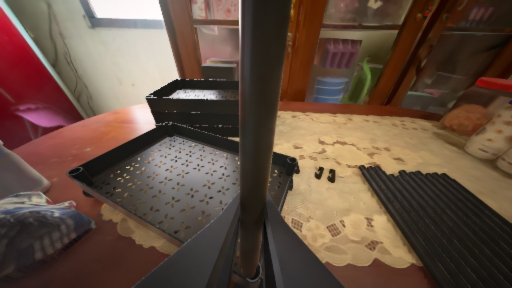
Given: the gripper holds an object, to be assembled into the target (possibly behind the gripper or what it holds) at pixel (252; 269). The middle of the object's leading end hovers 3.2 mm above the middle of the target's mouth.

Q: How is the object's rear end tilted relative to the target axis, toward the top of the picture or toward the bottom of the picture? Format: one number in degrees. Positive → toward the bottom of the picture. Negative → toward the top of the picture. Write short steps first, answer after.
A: Bottom at (248, 269)
50 mm back along its center line: (250, 238)
If it were straight, that would be at (248, 246)
The difference has a component of 7.7 px toward the top of the picture
At about 1.49 px/mm, that's 7.7 / 1.49 = 5.2 mm
Its rear end leans asin(5.2 / 50) = 6° that way, so its bottom points toward the bottom of the picture
Answer: -6
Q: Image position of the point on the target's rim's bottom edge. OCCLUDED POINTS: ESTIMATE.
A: (252, 279)
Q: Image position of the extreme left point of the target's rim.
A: (244, 269)
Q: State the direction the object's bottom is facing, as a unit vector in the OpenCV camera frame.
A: [-0.05, 0.87, 0.50]
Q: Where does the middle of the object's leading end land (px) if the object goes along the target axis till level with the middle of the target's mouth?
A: (248, 270)
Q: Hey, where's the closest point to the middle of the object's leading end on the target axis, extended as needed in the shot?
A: (252, 268)
